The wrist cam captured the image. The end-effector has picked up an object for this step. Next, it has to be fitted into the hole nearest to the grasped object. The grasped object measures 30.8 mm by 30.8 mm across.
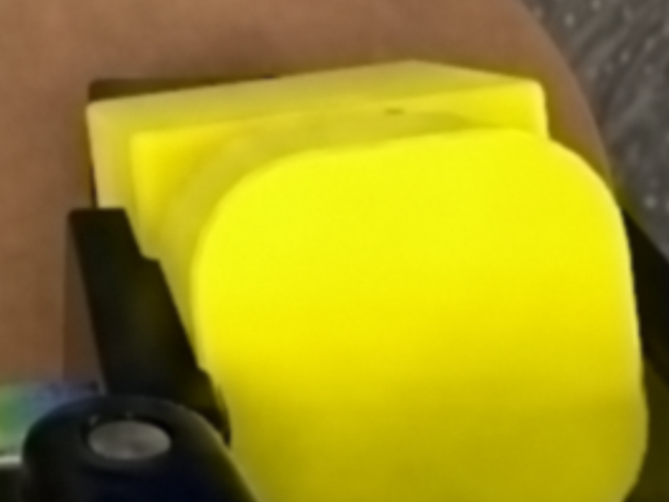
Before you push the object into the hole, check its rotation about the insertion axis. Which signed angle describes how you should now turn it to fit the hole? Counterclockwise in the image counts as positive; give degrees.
-6.3°
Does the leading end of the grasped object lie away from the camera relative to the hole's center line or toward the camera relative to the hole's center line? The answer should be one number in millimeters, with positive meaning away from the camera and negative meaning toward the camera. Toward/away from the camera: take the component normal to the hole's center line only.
-0.3
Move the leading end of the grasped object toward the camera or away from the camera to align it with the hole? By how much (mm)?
Away, 0.3 mm
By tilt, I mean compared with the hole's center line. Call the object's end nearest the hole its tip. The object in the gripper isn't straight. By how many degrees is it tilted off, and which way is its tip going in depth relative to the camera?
6.8°, tip away from the camera
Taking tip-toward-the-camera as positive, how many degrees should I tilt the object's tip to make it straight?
6.8 degrees
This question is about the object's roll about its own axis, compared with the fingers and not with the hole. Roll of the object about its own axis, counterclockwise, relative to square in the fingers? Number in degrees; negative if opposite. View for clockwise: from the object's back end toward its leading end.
7.3
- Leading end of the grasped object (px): (273, 247)
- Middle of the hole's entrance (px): (261, 245)
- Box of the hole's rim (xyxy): [87, 73, 434, 423]
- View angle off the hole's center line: 15.5°
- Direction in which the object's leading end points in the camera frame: [0.00, -0.05, 1.00]
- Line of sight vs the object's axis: 12.2°
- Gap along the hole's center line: 5.1 mm
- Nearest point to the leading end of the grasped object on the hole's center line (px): (276, 244)
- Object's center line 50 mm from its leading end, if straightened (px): (476, 229)
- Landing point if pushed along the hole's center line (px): (258, 249)
